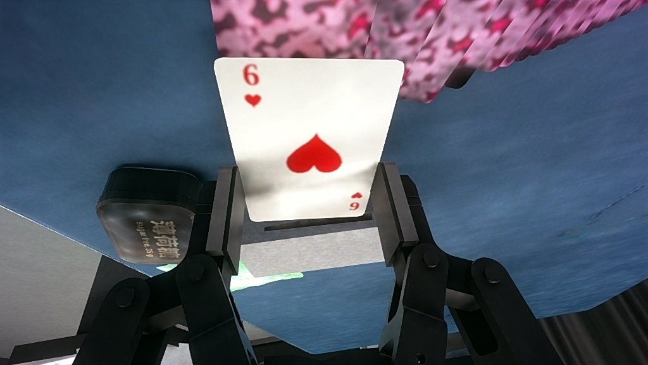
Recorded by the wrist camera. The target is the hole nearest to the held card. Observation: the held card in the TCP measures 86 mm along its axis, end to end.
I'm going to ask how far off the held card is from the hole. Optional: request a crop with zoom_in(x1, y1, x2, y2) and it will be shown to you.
zoom_in(140, 10, 450, 320)
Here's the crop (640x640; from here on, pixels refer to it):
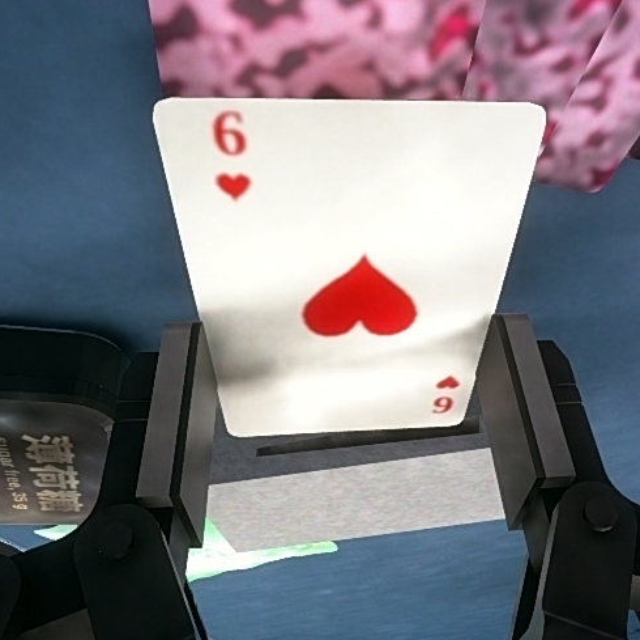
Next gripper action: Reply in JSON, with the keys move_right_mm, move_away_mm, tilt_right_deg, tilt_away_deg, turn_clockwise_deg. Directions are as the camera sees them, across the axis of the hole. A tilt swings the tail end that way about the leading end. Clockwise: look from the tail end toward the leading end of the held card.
{"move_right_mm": 4.6, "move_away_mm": 5.9, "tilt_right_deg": -9, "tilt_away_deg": -1, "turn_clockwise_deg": 0}
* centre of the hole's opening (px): [367, 436]
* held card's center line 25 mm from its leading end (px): [348, 368]
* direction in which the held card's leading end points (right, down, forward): [-0.05, 0.63, 0.78]
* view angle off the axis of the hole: 30°
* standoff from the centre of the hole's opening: 16 mm
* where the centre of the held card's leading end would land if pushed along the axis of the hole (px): [356, 460]
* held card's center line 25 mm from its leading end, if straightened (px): [329, 373]
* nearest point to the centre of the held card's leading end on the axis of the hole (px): [359, 405]
